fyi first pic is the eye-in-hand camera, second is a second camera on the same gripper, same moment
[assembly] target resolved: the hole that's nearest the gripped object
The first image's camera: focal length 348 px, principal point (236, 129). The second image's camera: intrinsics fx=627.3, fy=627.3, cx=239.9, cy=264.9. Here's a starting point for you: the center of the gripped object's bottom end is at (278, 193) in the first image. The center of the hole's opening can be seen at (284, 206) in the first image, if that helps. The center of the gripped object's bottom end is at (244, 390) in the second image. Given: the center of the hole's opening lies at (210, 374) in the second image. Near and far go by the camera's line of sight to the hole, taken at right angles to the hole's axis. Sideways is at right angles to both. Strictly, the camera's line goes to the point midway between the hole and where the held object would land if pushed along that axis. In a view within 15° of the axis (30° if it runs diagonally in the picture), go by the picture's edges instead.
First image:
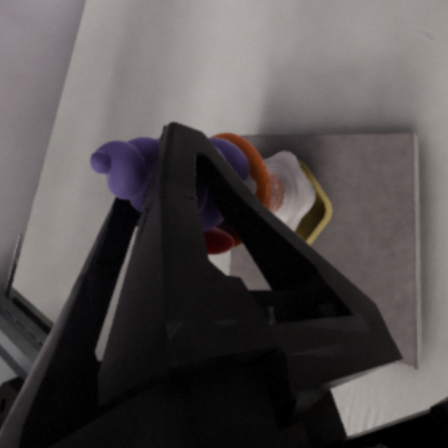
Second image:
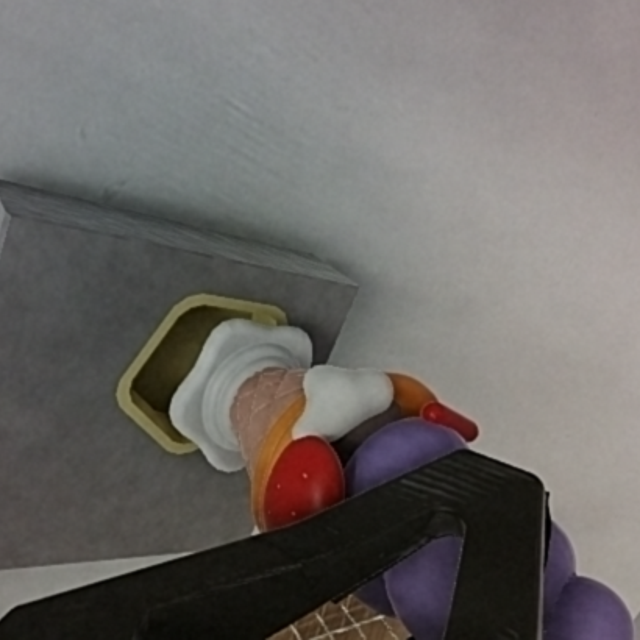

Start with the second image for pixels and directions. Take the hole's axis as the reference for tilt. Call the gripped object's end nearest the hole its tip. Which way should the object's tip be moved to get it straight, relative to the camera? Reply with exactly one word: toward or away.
toward

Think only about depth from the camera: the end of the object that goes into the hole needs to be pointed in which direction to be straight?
Toward the camera

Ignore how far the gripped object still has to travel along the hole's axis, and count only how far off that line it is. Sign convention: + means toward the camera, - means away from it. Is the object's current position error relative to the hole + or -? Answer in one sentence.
The error is -.

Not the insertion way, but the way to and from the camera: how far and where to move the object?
5 mm closer to the camera

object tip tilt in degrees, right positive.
-8

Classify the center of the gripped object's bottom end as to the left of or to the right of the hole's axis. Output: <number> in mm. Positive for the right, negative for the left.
4
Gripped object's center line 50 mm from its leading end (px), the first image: (210, 191)
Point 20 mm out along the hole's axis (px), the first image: (268, 207)
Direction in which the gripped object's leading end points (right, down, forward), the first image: [0.66, 0.15, 0.74]
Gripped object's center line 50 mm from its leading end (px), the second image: (375, 487)
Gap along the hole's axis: 8 mm
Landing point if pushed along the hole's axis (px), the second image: (232, 375)
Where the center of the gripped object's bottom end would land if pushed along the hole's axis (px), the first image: (284, 193)
